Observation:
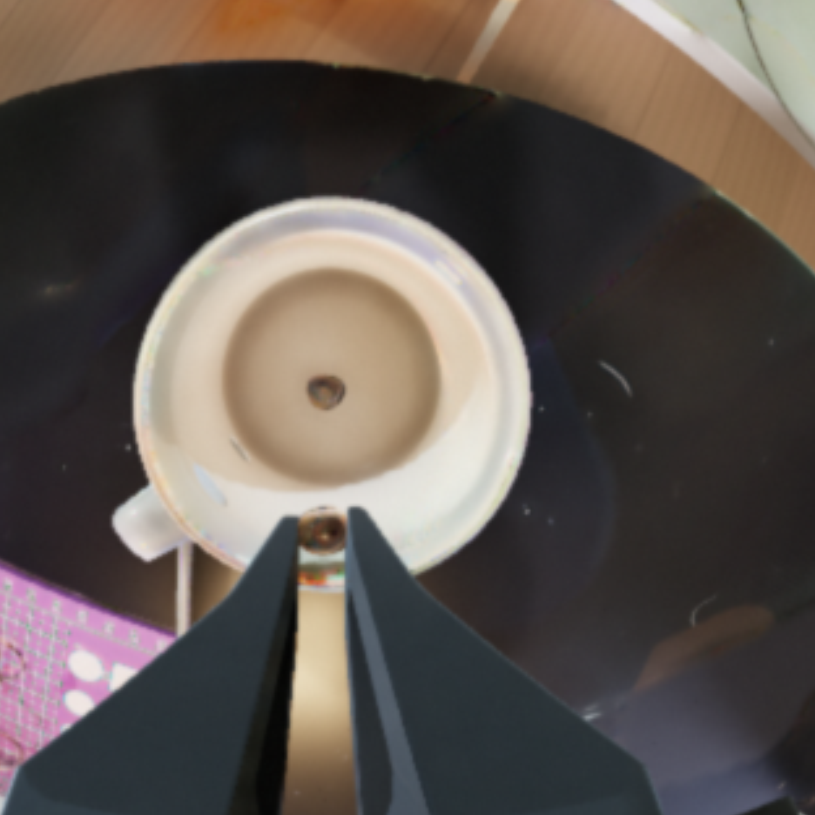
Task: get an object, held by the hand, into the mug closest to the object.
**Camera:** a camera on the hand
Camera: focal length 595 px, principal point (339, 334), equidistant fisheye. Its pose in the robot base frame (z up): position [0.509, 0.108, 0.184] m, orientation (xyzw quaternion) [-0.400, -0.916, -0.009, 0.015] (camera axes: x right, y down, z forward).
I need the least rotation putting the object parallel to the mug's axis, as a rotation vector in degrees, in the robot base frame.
[17, -17, 0]

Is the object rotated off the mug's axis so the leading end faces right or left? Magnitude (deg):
Can't tell exactly from this view: probably between 19 deg left and 33 deg right. I'd look again from closer, or from another side.

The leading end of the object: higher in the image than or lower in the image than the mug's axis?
Lower

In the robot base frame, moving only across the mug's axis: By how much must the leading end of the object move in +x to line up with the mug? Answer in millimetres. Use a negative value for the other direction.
-17

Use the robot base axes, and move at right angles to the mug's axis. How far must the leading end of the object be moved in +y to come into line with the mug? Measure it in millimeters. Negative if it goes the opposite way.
-15

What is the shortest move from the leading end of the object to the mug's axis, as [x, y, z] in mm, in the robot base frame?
[-17.4, -15.0, 0.0]

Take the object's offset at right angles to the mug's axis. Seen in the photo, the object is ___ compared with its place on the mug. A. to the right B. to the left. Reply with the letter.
B

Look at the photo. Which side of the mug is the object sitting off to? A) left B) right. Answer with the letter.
A

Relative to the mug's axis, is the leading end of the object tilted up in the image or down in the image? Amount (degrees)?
Hard to tell from this view: somewhere between 63 deg up and 11 deg up. I'd look again from closer, or from another side.

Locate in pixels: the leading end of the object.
(324, 528)

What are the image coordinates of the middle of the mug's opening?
(328, 406)

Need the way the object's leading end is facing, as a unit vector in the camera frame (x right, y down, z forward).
[-0.05, -0.40, 0.91]

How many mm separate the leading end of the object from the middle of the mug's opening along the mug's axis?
Hard to tell from nearly end-on: probably 0 to 8 mm. A side view would help.

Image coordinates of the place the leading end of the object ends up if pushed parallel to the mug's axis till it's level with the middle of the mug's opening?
(324, 523)
